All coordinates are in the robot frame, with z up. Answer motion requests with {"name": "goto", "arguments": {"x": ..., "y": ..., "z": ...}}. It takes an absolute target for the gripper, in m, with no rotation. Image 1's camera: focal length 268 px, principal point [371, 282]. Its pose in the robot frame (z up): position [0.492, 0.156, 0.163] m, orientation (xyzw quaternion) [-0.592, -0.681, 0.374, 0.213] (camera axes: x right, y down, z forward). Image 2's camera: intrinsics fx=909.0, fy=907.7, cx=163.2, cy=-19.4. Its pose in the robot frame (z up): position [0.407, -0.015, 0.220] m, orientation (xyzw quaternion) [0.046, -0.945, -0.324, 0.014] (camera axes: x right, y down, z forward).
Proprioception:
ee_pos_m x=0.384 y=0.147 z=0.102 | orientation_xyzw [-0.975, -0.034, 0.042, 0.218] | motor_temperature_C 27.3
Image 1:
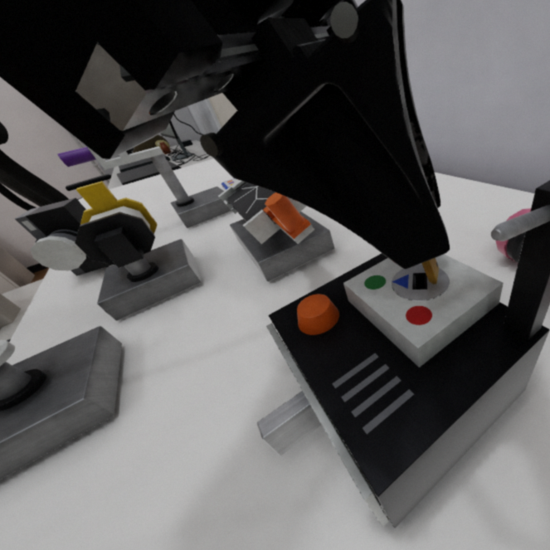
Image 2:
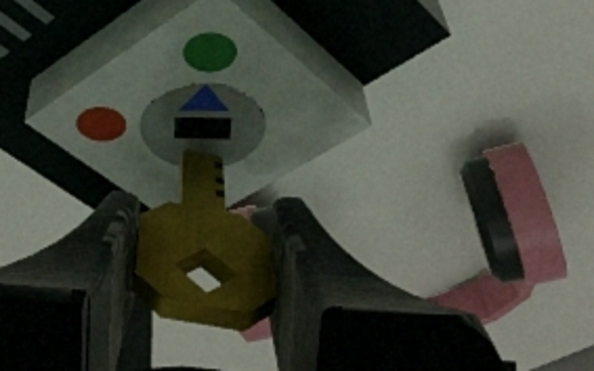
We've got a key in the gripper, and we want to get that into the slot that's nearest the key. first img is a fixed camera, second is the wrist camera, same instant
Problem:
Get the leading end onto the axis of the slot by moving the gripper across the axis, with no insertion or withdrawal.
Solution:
{"name": "goto", "arguments": {"x": 0.384, "y": 0.139, "z": 0.102}}
